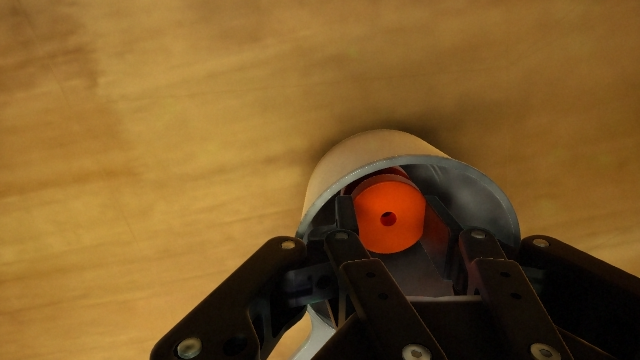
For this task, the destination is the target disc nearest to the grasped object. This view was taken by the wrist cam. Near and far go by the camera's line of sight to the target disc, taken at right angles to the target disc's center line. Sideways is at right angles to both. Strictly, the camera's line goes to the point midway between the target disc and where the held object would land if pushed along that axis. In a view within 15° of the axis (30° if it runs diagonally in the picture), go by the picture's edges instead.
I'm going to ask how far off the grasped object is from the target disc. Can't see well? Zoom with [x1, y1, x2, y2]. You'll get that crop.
[320, 140, 450, 270]
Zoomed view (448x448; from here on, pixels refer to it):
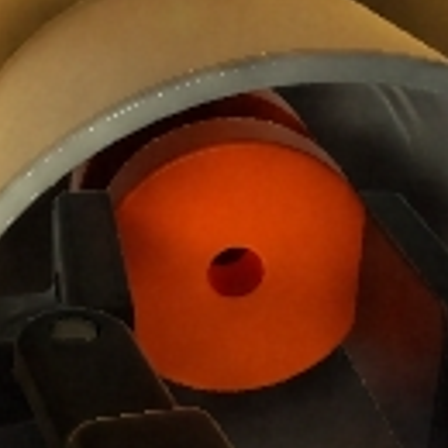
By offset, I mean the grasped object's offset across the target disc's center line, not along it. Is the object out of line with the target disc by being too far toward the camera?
No
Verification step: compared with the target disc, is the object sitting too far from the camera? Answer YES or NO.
YES
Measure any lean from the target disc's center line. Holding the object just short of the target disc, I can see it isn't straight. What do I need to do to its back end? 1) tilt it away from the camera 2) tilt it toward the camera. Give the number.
1
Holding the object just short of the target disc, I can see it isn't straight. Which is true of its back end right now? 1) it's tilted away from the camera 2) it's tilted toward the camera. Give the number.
2
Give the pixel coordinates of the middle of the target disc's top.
(204,213)
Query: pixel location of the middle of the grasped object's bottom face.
(223,240)
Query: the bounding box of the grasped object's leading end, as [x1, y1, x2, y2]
[89, 115, 357, 356]
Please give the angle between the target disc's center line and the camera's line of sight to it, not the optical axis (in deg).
28
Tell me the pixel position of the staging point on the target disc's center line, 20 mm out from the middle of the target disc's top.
(233,282)
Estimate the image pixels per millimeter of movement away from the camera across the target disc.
6.2
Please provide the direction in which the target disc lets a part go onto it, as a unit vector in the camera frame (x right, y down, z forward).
[-0.03, -0.39, 0.92]
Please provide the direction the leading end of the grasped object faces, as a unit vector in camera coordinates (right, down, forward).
[0.00, -0.35, 0.94]
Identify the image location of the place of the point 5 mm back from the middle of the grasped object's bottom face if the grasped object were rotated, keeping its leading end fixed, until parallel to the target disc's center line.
(230,257)
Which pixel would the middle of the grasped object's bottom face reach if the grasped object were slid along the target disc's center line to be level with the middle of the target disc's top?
(215,222)
